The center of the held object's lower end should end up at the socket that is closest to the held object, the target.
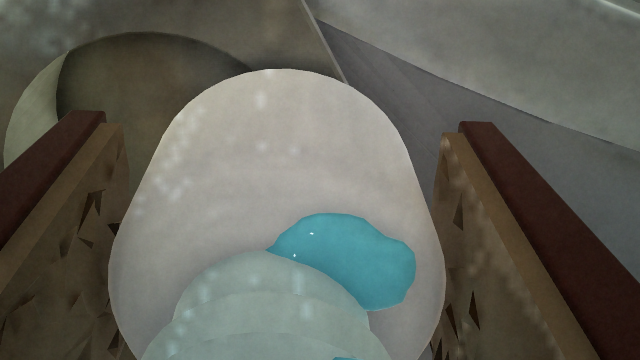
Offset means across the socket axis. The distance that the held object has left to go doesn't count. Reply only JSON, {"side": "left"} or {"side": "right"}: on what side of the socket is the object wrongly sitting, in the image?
{"side": "right"}
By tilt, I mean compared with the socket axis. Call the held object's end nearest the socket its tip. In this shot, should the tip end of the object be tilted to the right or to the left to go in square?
It should be tilted to the left.
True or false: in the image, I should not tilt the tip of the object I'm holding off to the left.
False
